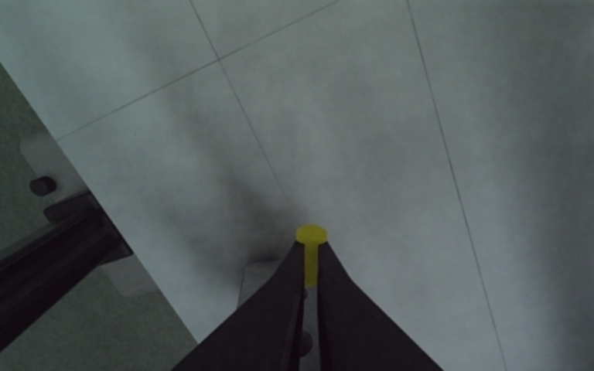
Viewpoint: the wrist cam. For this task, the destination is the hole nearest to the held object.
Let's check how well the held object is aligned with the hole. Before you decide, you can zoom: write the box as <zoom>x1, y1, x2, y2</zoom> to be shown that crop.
<zoom>170, 141, 400, 371</zoom>
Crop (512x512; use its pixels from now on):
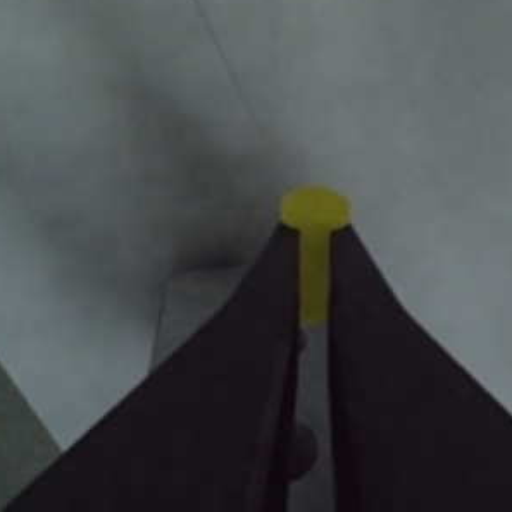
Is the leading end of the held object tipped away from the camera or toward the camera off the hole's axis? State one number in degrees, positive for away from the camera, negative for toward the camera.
3
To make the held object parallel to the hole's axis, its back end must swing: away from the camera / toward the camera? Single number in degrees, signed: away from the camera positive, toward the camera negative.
3
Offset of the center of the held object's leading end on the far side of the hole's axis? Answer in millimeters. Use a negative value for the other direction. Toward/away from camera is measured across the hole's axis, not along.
1.0
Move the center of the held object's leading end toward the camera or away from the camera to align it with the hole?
Toward
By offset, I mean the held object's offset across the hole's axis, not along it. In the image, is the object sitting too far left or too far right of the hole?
Right
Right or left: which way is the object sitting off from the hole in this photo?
right
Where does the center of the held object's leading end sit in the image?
[308, 318]
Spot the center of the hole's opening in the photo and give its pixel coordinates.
[280, 449]
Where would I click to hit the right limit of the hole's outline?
[319, 445]
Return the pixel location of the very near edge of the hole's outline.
[282, 483]
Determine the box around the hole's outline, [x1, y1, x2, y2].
[243, 418, 318, 483]
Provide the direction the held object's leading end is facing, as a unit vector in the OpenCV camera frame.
[-0.04, 0.92, 0.39]
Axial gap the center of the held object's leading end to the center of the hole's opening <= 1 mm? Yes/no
No
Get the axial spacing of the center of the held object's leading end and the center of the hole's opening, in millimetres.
29.2 mm
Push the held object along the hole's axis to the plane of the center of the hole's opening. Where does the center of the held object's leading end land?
[317, 441]
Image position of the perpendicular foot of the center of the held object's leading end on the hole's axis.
[268, 325]
